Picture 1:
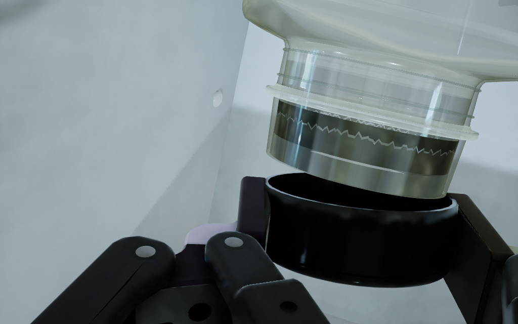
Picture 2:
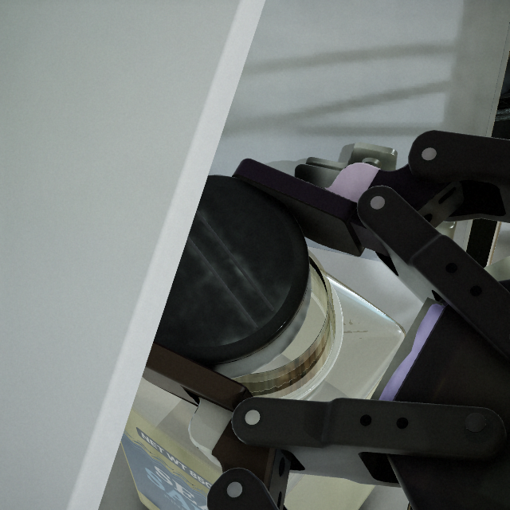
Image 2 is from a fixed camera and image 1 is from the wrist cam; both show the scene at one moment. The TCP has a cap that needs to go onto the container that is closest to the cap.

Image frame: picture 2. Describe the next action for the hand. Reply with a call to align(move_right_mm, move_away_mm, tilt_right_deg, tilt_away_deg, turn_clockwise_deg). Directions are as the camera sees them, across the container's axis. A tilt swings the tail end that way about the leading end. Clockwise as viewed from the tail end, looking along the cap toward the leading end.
align(9.0, -1.7, 3, 7, 0)
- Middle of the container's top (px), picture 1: (354, 170)
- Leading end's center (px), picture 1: (357, 189)
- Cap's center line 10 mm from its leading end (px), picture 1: (354, 223)
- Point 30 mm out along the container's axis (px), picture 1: (328, 274)
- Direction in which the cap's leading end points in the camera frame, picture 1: [0.08, -0.99, -0.14]
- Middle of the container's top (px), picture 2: (248, 300)
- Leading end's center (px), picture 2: (215, 288)
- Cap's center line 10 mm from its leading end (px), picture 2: (211, 276)
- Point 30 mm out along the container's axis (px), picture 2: (244, 250)
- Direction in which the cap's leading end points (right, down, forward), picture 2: [0.07, 0.36, 0.93]
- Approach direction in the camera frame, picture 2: [0.03, 0.48, 0.88]
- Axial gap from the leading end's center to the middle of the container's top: 6.2 mm
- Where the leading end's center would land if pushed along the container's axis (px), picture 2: (216, 298)
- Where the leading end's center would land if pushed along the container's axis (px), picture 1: (363, 168)
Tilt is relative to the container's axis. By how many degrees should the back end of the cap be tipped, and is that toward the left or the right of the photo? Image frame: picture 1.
7.5°, toward the left.
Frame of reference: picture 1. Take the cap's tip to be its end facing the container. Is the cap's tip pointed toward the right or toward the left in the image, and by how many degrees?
Toward the left, 7.5°
